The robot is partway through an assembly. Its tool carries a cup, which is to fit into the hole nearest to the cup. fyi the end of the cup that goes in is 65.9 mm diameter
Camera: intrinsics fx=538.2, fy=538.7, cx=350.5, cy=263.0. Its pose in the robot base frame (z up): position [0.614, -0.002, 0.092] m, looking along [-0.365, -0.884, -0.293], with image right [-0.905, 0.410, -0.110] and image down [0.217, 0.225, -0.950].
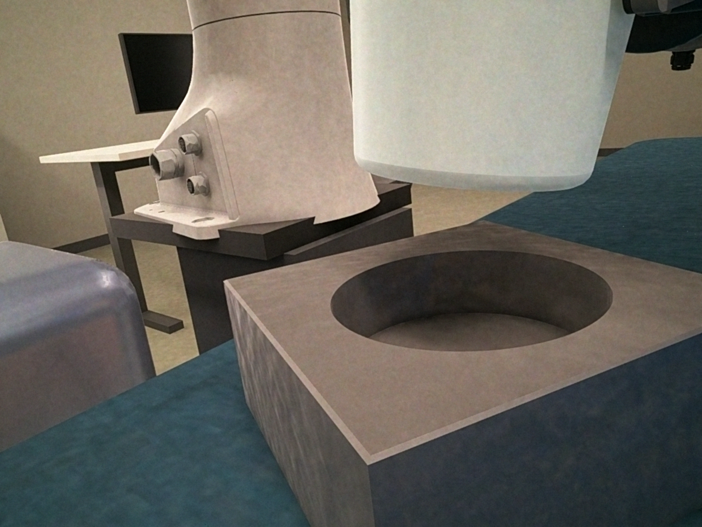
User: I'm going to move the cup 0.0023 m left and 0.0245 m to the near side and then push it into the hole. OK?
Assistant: No. Tilt the cup's upper end 9 deg left, pivoting on its lower end. Then make that move, and slide it straight in.
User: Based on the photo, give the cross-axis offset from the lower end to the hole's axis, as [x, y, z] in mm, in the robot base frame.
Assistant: [16.0, 18.7, 0.0]
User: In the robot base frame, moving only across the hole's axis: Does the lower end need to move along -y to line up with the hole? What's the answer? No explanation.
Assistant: No
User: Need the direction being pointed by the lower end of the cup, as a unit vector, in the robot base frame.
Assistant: [0.14, -0.07, -0.99]
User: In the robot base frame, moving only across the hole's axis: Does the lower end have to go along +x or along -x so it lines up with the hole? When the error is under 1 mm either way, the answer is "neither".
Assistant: +x
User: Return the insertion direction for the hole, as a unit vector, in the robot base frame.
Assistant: [0.00, 0.00, -1.00]
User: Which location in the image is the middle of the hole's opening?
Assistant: x=463, y=289
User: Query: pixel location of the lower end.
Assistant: x=467, y=174
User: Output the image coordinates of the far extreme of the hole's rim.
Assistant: x=462, y=250
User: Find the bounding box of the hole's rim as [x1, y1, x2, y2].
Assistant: [331, 250, 612, 351]
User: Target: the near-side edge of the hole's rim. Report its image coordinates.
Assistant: x=465, y=351
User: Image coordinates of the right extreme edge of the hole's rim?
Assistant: x=608, y=284
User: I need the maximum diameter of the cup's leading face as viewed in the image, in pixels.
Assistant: 227
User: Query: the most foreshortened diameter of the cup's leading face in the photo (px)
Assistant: 29
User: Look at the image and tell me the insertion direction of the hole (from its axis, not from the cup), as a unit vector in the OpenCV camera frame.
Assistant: [0.11, 0.95, 0.29]
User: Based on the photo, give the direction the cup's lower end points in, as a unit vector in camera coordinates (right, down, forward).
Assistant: [-0.05, 0.95, 0.30]
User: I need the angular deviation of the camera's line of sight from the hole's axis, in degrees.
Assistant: 69
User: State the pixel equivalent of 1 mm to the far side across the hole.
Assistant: 1.4
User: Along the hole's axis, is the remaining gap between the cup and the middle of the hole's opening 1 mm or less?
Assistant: No
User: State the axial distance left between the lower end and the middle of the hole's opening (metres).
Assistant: 0.0249
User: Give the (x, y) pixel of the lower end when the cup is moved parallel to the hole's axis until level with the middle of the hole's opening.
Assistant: x=471, y=259
